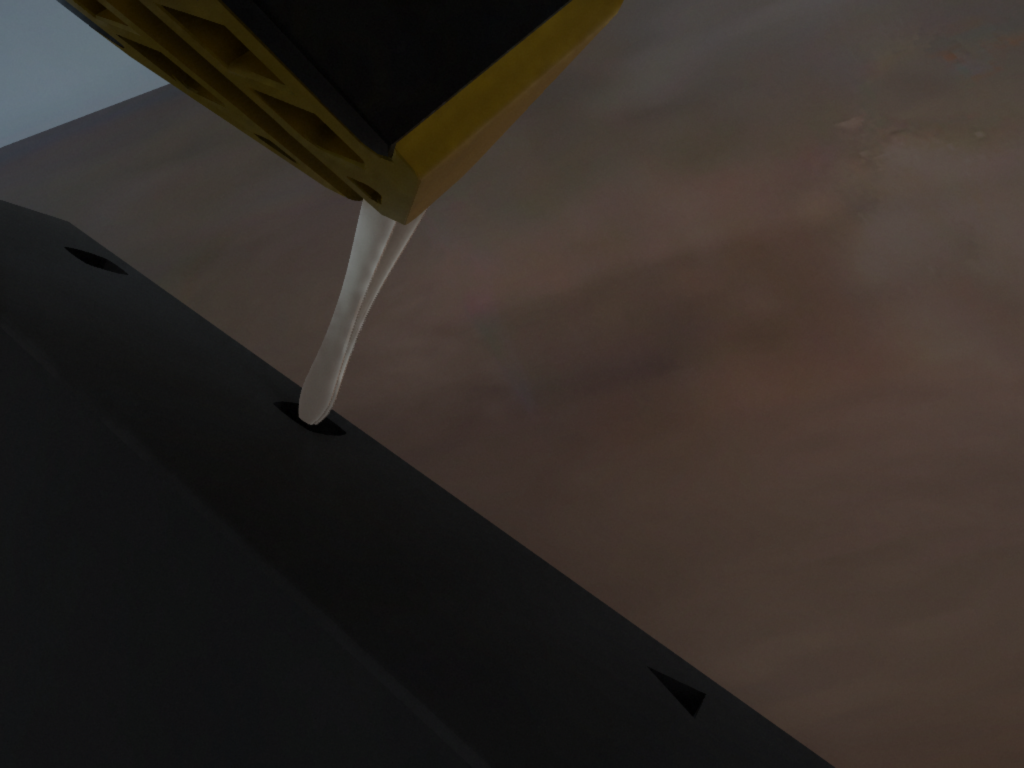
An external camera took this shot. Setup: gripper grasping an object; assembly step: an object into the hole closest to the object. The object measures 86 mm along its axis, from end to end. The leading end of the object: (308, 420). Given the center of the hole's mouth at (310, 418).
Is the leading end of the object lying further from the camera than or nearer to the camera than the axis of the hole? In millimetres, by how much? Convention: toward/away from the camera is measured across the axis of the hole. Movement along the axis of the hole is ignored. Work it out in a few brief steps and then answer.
Leading end at (308, 420), hole at (310, 418)
Gap along the axis ≈ 0.2 mm
Pushed straight in, it lands at (307, 421)
Its miss has a component of 4.1 px nearer to the camera
Scale that way ≈ 1.8 px/mm
Offset = 4.1 / 1.8 = 2.3 mm
Answer: 2.3 mm nearer
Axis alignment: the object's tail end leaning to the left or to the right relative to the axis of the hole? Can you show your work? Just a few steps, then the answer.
Leading end at (308, 420)
30 mm back along its center line: (377, 246)
If it were straight, that would be at (389, 252)
The difference has a component of 13.0 px to the left
At about 6.7 px/mm, that's 13.0 / 6.7 = 1.9 mm
Its tail end leans asin(1.9 / 30) = 4° that way, so its leading end points to the right
Answer: Left
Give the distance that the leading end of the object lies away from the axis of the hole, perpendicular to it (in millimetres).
2.3
